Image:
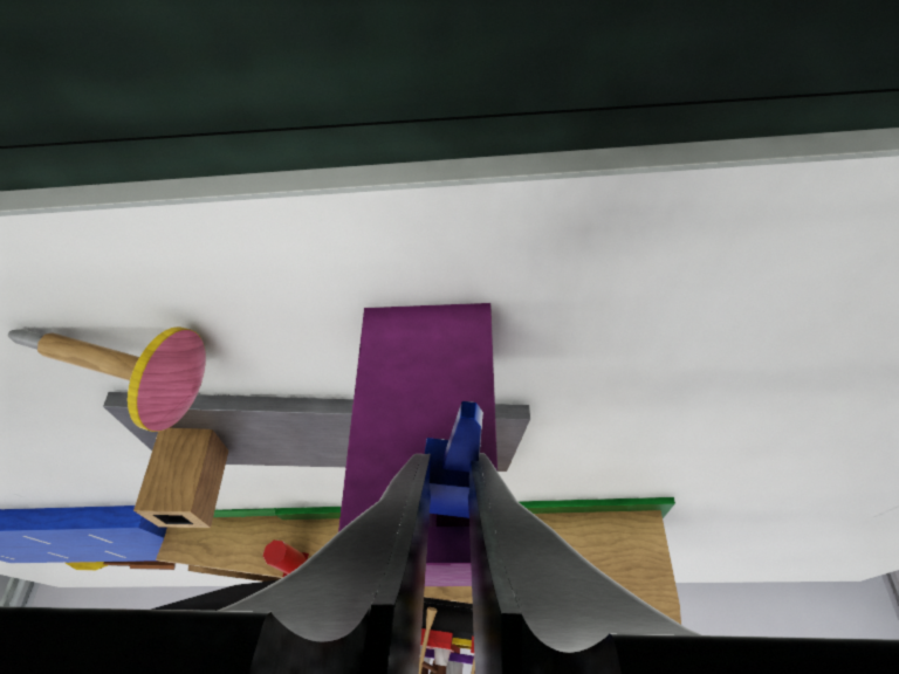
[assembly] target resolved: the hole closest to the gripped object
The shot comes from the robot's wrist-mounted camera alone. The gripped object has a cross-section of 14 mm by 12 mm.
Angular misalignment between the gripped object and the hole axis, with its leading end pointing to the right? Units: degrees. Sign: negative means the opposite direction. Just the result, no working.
-4
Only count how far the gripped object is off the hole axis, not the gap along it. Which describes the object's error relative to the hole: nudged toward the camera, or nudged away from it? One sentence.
It's nudged away from the camera.
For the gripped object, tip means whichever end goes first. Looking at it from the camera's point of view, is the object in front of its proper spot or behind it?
behind
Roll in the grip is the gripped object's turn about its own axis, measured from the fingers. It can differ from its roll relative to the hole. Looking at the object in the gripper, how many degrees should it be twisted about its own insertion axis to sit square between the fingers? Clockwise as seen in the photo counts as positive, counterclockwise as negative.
-6°
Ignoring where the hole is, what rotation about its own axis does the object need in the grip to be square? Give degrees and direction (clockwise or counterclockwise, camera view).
6° counterclockwise
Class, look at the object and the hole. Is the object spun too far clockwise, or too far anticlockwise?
clockwise
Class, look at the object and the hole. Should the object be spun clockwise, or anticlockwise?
anticlockwise
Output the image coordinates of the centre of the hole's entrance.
x=453, y=501
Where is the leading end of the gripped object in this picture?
x=452, y=495
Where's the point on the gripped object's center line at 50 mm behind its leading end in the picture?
x=449, y=423
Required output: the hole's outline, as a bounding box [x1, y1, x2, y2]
[424, 476, 482, 527]
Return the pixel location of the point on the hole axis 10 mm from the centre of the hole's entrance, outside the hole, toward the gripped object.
x=450, y=491
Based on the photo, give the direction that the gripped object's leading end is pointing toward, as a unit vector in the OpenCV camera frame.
[0.02, 0.55, 0.83]
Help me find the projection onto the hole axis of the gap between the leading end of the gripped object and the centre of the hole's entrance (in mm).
0.7 mm
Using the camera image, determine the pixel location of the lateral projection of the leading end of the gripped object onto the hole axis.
x=453, y=500
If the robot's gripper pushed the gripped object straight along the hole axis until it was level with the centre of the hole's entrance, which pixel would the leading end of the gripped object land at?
x=452, y=496
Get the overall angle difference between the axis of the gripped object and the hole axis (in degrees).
4°
